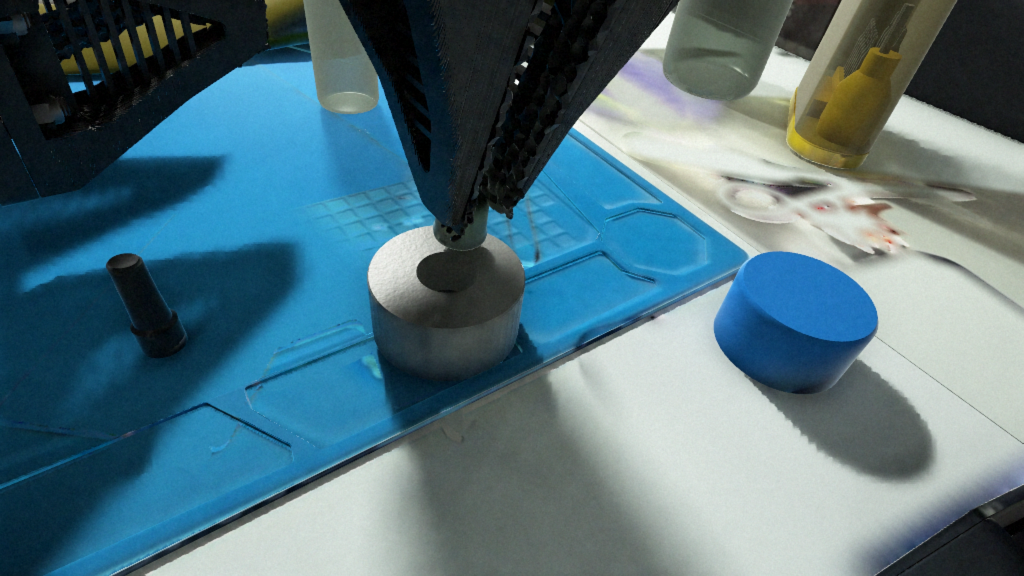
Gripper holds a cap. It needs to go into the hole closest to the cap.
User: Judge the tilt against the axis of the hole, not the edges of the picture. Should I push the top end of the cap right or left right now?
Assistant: Left
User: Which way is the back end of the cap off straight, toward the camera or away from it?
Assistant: Toward the camera, by 4°.
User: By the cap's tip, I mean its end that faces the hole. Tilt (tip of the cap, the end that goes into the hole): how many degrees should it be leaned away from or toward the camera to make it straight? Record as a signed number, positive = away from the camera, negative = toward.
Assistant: -4°
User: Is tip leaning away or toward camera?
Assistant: away
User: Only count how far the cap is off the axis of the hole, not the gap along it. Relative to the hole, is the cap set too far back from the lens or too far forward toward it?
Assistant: Too far back from the lens, 11 mm.
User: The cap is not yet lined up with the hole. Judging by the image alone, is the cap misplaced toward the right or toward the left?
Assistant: Toward the right
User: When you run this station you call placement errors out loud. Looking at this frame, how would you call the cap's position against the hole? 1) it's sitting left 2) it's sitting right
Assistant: 2
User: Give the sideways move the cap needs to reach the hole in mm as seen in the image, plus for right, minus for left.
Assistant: -3 mm
